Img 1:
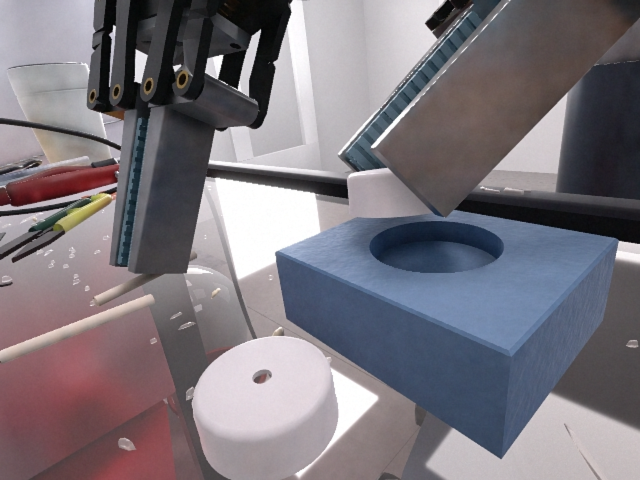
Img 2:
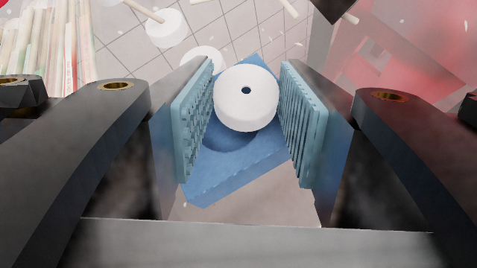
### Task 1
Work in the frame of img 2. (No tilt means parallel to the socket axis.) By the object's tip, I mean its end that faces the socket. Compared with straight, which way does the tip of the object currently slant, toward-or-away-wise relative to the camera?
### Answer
Away from the camera

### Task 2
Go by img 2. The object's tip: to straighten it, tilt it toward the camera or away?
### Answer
Toward, by 5°.

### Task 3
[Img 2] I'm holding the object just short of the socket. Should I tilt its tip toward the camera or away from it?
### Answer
Toward the camera.

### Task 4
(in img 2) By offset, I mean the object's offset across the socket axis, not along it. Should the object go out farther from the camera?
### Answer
No

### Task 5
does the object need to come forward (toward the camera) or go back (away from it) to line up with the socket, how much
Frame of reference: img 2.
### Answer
forward, 0.9 mm

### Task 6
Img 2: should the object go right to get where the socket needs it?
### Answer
no

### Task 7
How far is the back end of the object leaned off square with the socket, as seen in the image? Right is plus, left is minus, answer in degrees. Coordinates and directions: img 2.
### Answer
9°
